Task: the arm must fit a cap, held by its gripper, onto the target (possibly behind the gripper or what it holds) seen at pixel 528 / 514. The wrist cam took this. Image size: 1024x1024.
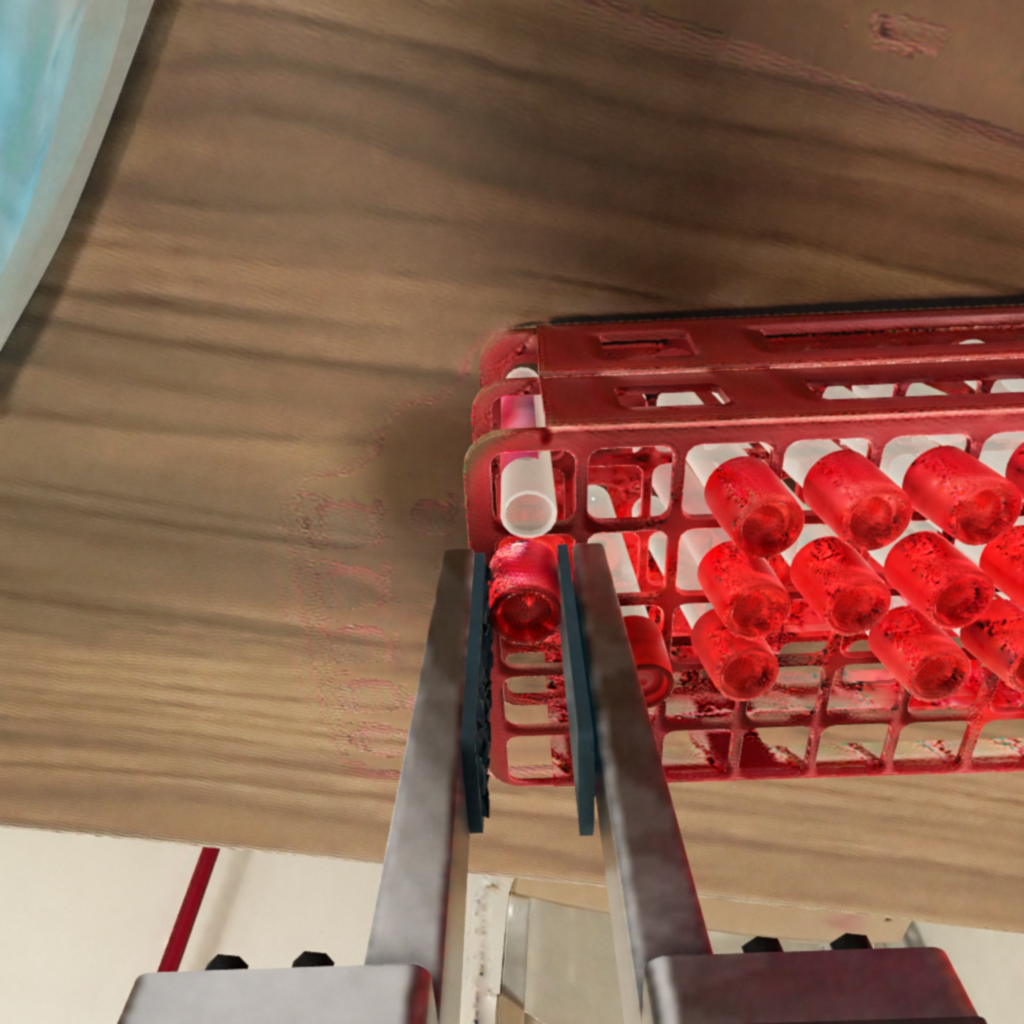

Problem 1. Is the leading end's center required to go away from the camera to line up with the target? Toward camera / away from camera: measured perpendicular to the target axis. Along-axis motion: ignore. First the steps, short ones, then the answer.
Leading end at (524, 569), target at (528, 514)
Gap along the axis ≈ 1.5 mm
Pushed straight on, it lands at (524, 565)
Its miss has a component of 50.2 px away from the camera
Scale that way ≈ 4.15 px/mm
Offset = 50.2 / 4.15 = 12.1 mm
Answer: No

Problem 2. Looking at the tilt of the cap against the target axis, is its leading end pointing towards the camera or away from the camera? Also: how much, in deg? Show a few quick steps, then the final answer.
Leading end at (524, 569)
10 mm back along its center line: (525, 597)
If it were straight, that would be at (525, 598)
The difference has a component of 1.5 px towards the camera
At about 4.14 px/mm, that's 1.5 / 4.14 = 0.4 mm
Its rear end leans asin(0.4 / 10) = 2° that way, so its leading end points away from the camera
Answer: Away, 2°

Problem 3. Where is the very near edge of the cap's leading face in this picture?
(523, 539)

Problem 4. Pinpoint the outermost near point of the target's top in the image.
(527, 489)

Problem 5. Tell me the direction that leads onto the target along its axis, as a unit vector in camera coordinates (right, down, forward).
[0.00, -0.51, 0.86]

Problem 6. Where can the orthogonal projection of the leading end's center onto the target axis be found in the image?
(529, 518)
